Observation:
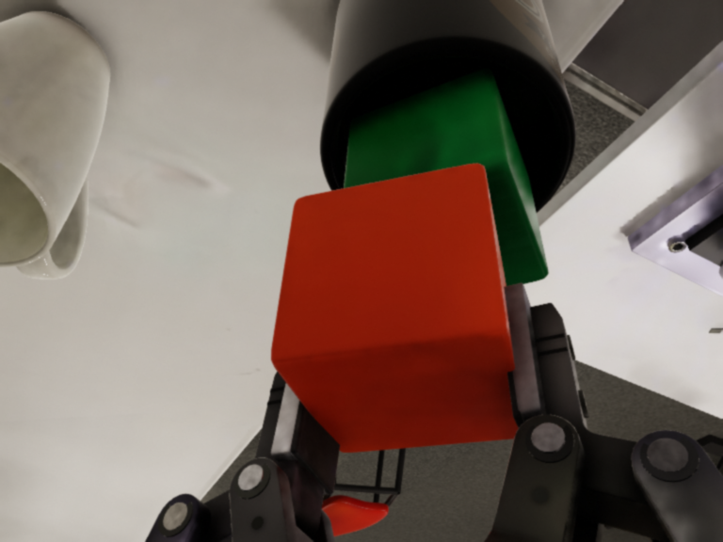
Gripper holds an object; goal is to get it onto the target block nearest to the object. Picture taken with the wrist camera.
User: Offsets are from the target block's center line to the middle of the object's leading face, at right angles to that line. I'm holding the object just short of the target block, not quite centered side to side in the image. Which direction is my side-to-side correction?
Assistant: Rightward.
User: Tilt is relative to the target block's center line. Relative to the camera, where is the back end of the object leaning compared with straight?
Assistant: Away from the camera
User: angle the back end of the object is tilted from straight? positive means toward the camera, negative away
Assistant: -2°
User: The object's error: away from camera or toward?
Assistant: Toward the camera.
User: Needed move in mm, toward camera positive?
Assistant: -11.1 mm
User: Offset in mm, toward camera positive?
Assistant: 11.1 mm
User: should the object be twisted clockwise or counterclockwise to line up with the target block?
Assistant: counterclockwise
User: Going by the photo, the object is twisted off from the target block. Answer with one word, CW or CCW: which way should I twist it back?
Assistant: CCW
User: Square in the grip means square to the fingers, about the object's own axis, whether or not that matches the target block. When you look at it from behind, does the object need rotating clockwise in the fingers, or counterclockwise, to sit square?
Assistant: counterclockwise
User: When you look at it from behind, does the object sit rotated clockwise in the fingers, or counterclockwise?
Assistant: clockwise
